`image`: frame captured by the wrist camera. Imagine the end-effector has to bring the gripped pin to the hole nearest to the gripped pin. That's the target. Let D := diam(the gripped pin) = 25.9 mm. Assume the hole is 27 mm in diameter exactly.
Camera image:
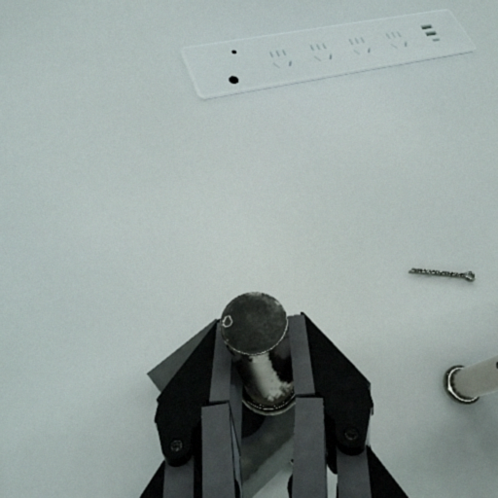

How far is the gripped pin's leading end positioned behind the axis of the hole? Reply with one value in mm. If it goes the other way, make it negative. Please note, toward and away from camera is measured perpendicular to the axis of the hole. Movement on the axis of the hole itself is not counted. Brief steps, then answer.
Leading end at (269, 383), hole at (237, 408)
Gap along the axis ≈ 33.4 mm
Pushed straight in, it lands at (276, 407)
Its miss has a component of 13.4 px toward the viewer
Scale that way ≈ 2.17 px/mm
Offset = 13.4 / 2.17 = 6.2 mm
=> -6.2

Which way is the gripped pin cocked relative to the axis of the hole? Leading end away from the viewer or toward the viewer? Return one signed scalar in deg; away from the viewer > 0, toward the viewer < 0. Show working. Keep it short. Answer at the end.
If it were straight, the gripped pin would be seen about 20° from end-on
It's seen about 16° from end-on
Its back end leans 20 - 16 = 4° toward the viewer, so its leading end points away from the viewer
=> 4
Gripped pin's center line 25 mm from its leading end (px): (264, 364)
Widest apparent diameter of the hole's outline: 60 px
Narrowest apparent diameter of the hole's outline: 56 px
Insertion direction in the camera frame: [0.12, 0.57, 0.81]
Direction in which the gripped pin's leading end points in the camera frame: [0.11, 0.51, 0.85]
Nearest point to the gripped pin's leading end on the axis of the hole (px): (226, 383)
